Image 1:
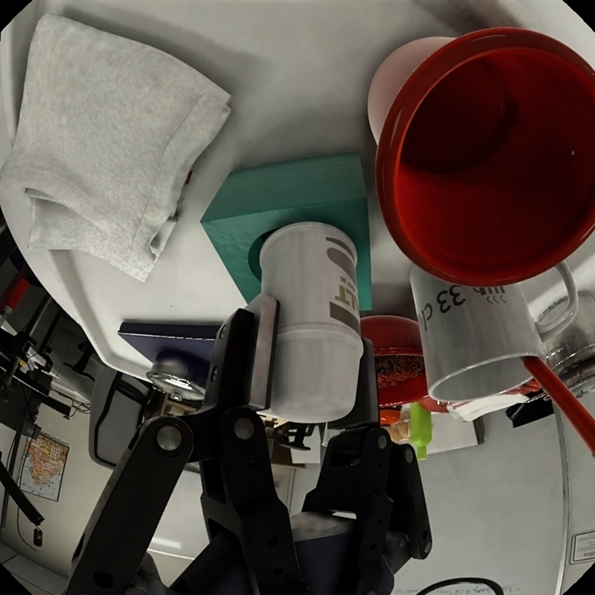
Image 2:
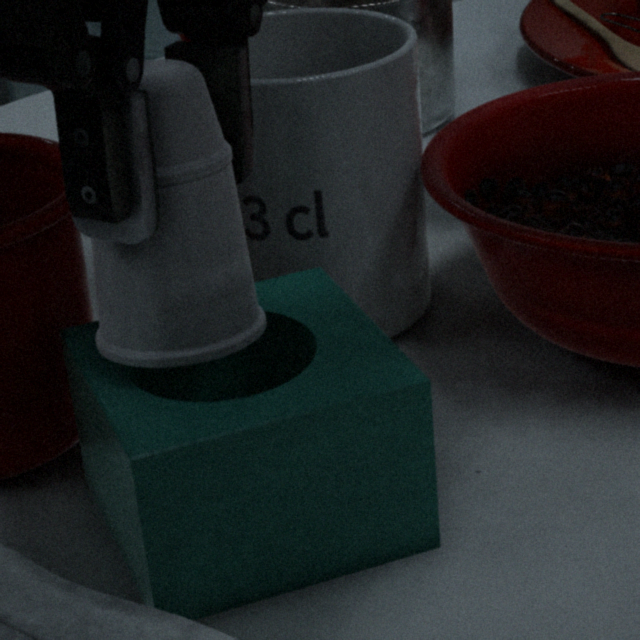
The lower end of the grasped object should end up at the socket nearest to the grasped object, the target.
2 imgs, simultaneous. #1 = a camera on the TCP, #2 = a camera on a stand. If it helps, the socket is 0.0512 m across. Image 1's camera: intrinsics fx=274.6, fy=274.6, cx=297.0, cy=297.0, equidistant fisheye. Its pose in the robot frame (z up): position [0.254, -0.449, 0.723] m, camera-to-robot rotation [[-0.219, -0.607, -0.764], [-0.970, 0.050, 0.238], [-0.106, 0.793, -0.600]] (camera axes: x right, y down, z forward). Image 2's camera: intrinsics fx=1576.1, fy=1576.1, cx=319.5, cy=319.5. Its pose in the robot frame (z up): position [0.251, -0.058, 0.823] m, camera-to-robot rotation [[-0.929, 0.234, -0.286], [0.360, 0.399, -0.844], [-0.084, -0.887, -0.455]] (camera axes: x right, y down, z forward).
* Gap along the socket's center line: 4 mm
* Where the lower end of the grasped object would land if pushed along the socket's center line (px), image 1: [309, 253]

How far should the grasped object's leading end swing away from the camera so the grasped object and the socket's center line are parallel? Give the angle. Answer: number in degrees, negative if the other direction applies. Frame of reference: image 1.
0

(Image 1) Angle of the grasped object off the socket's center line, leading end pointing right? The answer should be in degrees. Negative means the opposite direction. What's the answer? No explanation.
-6

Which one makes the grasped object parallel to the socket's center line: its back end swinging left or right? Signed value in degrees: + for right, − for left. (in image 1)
-6
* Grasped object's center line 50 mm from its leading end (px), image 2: [156, 153]
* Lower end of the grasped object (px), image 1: [308, 259]
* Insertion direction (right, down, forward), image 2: [0.08, 0.89, 0.45]
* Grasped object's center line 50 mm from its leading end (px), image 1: [310, 358]
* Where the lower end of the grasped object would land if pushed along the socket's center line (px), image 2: [183, 348]
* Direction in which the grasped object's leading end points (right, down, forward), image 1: [0.00, -0.80, 0.60]

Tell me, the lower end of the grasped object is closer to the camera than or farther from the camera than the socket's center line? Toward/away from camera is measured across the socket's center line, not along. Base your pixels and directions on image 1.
Closer

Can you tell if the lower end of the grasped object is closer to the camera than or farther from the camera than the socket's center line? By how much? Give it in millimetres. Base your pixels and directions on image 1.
Closer, 10 mm
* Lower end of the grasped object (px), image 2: [181, 334]
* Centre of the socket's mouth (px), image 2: [220, 353]
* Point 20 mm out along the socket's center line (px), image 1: [292, 297]
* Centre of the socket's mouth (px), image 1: [297, 266]
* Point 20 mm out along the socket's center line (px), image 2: [212, 285]

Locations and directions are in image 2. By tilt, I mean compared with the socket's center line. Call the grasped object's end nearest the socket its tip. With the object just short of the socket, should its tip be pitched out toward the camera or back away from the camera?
Back away from the camera

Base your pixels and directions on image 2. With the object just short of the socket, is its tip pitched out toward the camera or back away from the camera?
Out toward the camera
